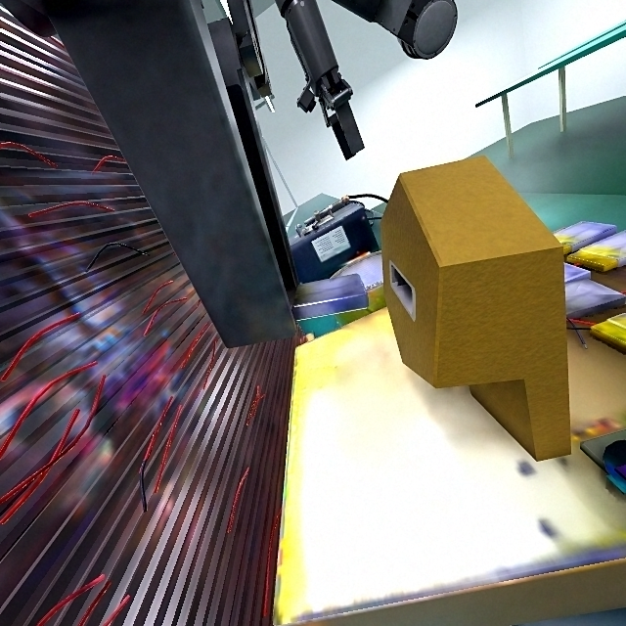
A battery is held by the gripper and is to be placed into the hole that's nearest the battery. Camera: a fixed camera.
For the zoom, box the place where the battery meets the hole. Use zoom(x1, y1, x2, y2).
zoom(110, 100, 440, 430)
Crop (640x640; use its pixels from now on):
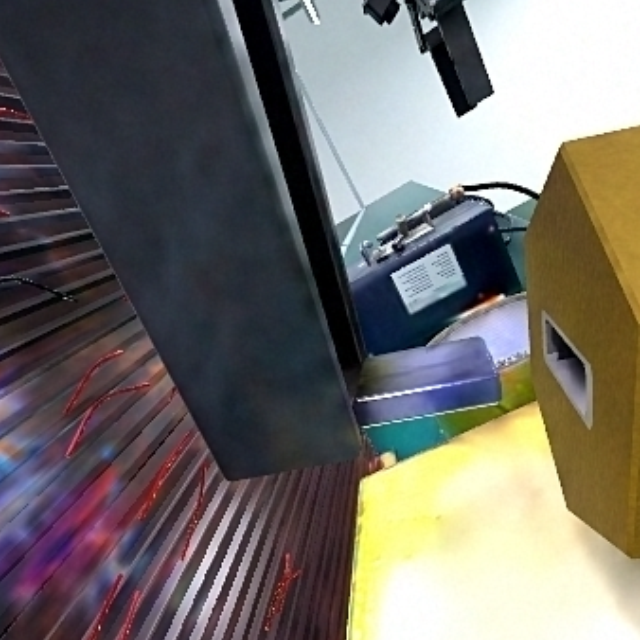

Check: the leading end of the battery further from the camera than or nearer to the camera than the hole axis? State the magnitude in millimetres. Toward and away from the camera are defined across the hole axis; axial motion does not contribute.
0.5 mm nearer

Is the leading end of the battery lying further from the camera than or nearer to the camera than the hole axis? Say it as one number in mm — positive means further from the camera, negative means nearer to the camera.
-0.5

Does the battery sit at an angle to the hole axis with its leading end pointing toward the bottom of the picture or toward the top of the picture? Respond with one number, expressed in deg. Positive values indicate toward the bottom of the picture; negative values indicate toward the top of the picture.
-1

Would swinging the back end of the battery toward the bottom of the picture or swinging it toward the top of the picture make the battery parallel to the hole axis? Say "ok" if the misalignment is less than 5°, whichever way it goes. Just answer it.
ok

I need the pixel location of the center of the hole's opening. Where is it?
(563, 362)

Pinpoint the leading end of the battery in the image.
(492, 365)

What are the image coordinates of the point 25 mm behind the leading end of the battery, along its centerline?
(351, 392)

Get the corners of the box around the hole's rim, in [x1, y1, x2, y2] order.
[545, 317, 586, 419]

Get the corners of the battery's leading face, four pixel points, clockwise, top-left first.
(482, 333), (500, 372), (504, 405), (486, 360)

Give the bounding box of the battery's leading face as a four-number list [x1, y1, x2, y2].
[482, 333, 504, 405]

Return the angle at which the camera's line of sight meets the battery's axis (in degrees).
85

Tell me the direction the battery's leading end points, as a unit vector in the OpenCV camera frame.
[0.98, -0.18, -0.13]

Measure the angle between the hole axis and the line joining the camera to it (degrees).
76

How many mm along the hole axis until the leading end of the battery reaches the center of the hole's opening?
11.7 mm

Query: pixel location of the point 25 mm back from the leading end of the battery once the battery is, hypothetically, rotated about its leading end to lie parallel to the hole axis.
(350, 388)

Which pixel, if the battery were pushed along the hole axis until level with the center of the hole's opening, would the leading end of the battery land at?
(563, 354)
